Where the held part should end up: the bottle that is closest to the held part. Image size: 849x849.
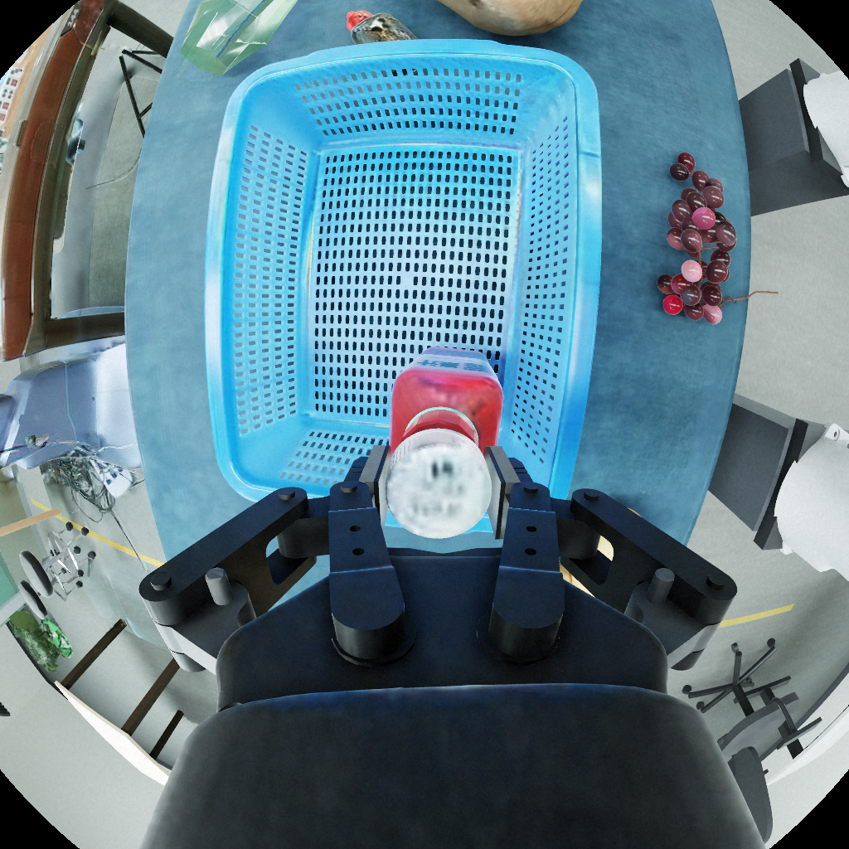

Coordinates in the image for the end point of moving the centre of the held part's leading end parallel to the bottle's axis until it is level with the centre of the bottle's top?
(438, 468)
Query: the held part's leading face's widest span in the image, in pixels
99
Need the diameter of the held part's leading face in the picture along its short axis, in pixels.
90
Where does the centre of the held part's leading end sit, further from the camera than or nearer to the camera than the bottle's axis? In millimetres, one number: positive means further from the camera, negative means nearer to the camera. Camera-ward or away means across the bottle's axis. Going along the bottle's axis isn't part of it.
+4.1
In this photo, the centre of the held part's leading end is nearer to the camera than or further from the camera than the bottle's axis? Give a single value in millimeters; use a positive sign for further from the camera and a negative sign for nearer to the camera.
+4.1
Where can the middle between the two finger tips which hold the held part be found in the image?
(437, 473)
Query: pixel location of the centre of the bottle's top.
(437, 459)
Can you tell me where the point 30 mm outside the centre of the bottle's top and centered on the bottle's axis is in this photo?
(431, 492)
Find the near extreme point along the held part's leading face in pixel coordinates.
(446, 429)
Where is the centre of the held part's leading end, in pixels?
(437, 476)
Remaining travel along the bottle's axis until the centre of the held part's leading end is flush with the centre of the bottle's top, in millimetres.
7.7 mm
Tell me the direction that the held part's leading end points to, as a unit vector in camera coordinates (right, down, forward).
[0.01, -0.29, 0.96]
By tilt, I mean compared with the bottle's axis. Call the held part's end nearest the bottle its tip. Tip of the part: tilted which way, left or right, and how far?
6° to the left
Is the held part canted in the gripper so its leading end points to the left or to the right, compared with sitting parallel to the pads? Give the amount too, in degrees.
1° left
